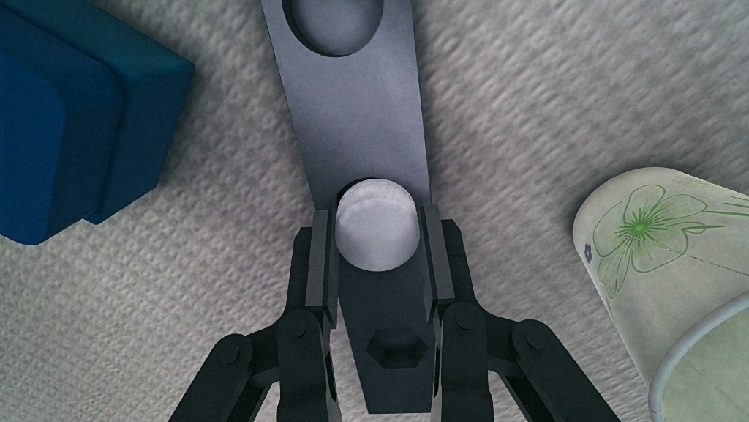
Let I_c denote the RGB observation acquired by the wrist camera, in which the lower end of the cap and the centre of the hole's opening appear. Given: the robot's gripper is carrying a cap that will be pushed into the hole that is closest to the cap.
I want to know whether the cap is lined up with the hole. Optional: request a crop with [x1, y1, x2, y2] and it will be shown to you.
[290, 150, 440, 300]
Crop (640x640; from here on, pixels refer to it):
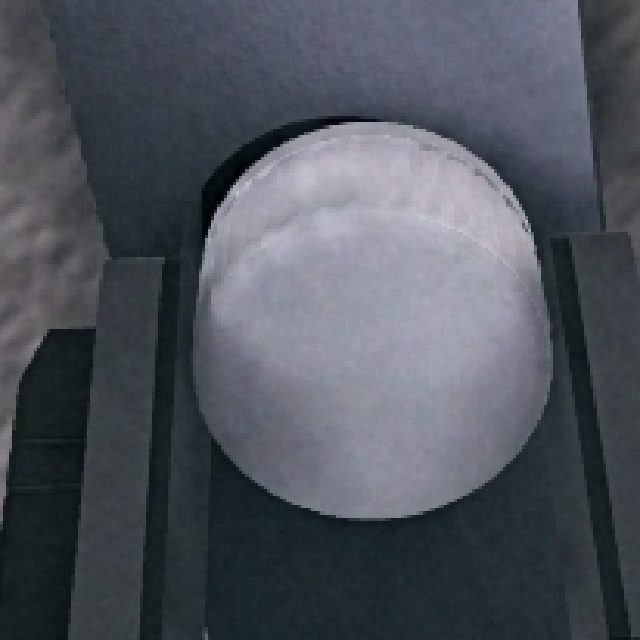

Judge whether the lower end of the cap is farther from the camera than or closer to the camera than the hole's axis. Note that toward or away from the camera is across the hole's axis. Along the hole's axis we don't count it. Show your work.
Leading end at [369, 278], hole at [348, 275]
Gap along the axis ≈ 1.7 mm
Pushed straight in, it lands at [371, 269]
Its miss has a component of 10.1 px closer to the camera
Scale that way ≈ 9.19 px/mm
Offset = 10.1 / 9.19 = 1.1 mm
So: Closer

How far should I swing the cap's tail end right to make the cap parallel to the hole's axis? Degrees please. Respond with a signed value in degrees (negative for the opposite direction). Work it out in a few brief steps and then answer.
Leading end at [369, 278]
10 mm back along its center line: [371, 330]
If it were straight, that would be at [360, 330]
The difference has a component of 9.9 px right
At about 11.12 px/mm, that's 9.9 / 11.12 = 0.9 mm
Its tail end leans asin(0.9 / 10) = 5° that way, so its leading end points left
So: -5

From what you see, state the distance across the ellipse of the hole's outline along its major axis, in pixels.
338 px

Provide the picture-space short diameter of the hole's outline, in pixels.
299 px

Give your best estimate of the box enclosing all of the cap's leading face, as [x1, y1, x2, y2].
[202, 120, 536, 420]

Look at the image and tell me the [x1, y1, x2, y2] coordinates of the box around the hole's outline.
[180, 117, 517, 419]

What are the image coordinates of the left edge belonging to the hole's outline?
[181, 244]

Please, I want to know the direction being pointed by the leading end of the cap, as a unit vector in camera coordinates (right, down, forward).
[-0.01, -0.45, 0.89]

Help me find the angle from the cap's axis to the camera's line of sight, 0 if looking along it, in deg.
28°

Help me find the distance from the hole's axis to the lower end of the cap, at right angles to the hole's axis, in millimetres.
2.3 mm
